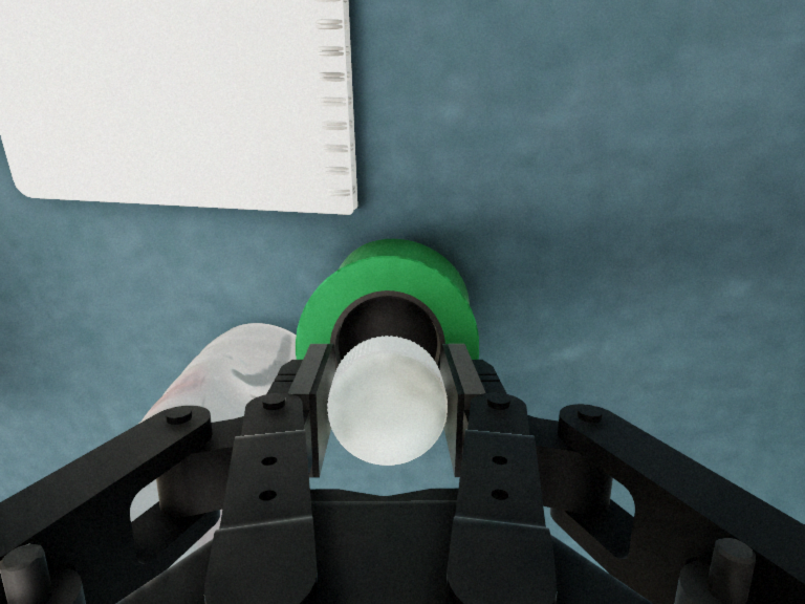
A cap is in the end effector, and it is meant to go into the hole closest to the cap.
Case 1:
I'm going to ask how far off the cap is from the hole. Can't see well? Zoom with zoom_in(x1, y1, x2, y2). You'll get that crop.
zoom_in(260, 270, 550, 560)
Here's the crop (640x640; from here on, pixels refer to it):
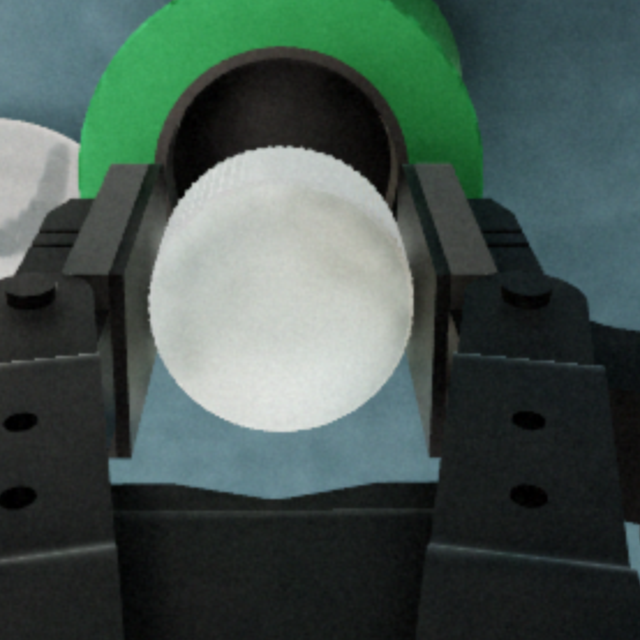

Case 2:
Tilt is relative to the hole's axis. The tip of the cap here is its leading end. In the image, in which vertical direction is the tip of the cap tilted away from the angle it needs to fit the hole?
Up

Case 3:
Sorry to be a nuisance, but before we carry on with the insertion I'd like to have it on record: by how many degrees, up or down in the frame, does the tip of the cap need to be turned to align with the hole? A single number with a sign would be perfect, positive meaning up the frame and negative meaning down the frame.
-5°

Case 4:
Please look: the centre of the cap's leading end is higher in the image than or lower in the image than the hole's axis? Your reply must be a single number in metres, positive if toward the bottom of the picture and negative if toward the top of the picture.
0.0094

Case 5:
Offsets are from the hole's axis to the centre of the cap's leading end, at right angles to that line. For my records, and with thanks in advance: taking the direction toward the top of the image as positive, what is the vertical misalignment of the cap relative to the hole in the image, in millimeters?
-9.4 mm

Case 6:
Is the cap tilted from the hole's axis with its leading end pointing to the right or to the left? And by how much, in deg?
0°

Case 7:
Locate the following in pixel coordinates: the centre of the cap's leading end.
(282, 264)

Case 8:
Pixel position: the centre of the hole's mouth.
(281, 173)

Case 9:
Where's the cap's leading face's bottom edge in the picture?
(282, 379)

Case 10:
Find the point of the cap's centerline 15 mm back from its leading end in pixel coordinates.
(281, 302)

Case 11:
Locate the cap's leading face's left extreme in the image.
(160, 264)

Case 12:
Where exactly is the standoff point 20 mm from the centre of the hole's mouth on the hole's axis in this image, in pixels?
(280, 197)

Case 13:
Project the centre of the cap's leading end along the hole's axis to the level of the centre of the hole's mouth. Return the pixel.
(283, 235)

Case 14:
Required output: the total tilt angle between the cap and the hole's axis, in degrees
5°
